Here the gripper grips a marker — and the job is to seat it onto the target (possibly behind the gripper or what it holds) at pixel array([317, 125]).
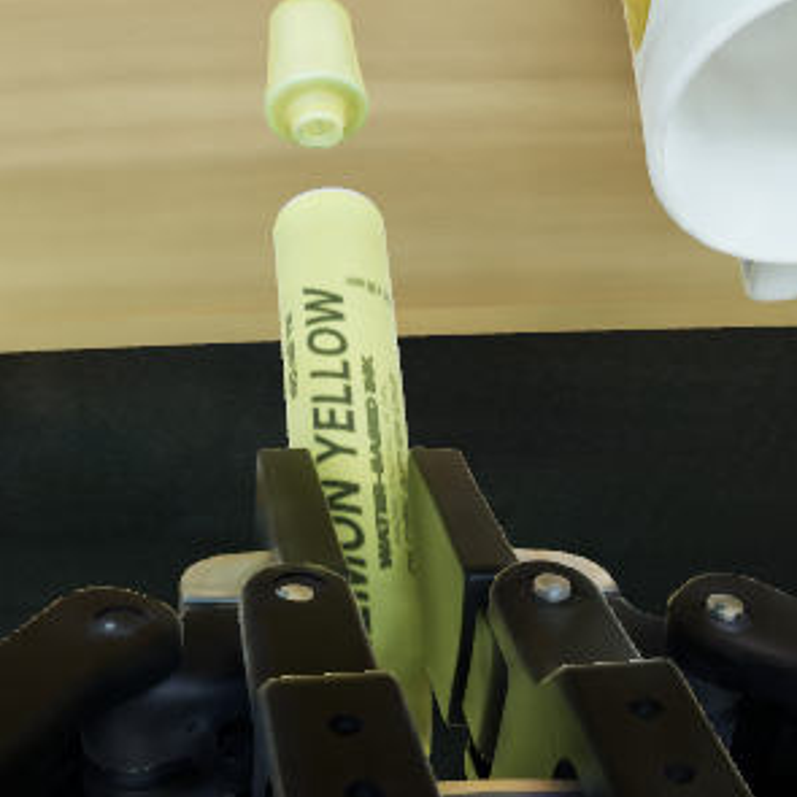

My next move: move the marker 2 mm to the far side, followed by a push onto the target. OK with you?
No. That move goes the wrong way. Move the marker 2 mm to the near side. Then guide it straight on.
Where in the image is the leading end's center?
(328, 222)
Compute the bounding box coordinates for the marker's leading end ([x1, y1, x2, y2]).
[273, 184, 382, 258]
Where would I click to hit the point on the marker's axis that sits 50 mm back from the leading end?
(352, 481)
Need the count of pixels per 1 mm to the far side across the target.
4.0
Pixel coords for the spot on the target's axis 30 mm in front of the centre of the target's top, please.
(327, 257)
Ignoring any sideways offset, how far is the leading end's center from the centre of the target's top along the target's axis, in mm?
21 mm
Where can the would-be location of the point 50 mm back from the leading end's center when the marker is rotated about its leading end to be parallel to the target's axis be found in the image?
(344, 486)
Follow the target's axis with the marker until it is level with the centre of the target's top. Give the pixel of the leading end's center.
(321, 135)
